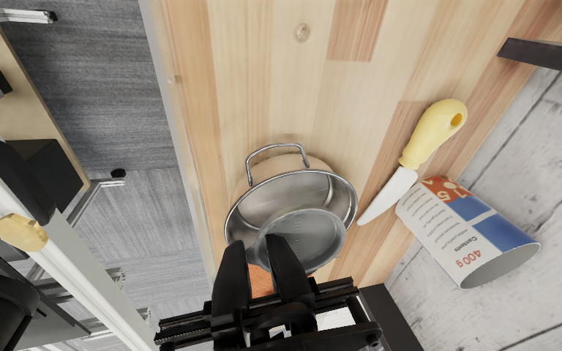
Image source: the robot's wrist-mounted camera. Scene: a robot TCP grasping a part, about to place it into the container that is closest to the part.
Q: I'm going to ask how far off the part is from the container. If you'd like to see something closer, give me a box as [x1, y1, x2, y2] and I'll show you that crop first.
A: [170, 111, 410, 351]
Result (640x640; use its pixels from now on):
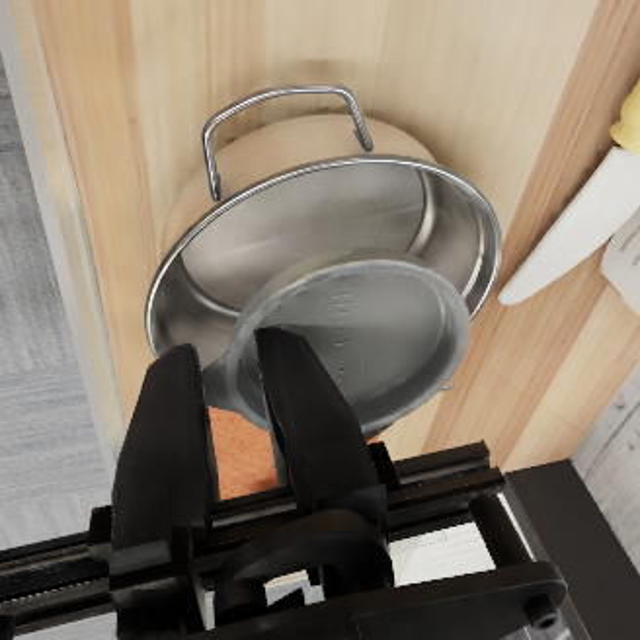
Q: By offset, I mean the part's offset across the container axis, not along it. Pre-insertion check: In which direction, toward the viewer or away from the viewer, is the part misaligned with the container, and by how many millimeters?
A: Away from the viewer, 6 mm
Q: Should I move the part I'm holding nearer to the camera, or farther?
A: I should move it nearer.
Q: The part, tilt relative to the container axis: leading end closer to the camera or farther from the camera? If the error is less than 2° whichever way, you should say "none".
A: Farther
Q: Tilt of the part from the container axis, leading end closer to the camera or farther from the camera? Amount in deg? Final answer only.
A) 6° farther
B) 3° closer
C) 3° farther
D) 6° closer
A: A
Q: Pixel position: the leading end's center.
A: (342, 336)
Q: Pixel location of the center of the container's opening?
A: (333, 306)
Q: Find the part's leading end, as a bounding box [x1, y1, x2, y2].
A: [228, 245, 451, 410]
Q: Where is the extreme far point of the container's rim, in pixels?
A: (363, 391)
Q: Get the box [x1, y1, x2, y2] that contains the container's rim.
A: [154, 166, 495, 406]
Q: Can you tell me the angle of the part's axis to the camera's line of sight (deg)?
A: 50°
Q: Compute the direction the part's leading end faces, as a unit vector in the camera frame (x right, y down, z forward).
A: [-0.20, -0.52, 0.83]
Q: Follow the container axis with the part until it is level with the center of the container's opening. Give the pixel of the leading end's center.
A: (336, 318)
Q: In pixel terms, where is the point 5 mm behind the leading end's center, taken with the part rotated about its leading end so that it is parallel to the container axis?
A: (348, 352)
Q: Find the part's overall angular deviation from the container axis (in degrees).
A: 6°
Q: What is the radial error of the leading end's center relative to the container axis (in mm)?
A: 6 mm
